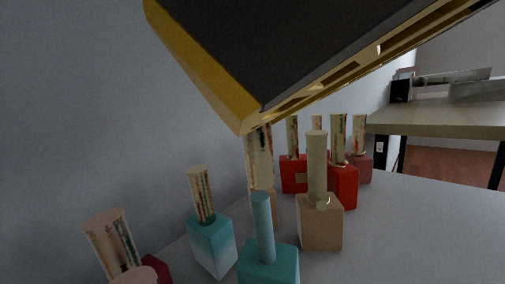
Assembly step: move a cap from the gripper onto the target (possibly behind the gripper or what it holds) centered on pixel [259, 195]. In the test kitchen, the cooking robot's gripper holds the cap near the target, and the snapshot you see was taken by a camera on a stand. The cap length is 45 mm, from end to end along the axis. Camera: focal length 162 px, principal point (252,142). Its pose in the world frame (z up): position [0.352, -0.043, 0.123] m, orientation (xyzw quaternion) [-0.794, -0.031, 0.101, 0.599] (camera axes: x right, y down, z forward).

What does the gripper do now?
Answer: Shift the cap 1.8 mm to the left. Then push it straight on.

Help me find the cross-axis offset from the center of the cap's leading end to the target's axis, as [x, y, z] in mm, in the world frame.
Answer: [-1.8, -0.1, 0.0]

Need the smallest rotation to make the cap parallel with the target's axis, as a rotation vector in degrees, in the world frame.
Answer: [-1, -1, 0]

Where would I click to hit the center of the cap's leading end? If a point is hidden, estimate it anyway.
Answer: (261,182)

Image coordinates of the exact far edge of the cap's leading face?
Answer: (260,175)

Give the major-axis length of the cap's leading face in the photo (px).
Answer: 27 px

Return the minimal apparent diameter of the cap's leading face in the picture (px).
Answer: 14 px

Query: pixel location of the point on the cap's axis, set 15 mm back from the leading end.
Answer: (258,152)

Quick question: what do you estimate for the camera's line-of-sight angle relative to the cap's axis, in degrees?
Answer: 60°

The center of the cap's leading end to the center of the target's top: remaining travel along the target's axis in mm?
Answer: 7.0 mm

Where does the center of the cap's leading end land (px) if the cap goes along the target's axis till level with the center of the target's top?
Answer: (263,195)
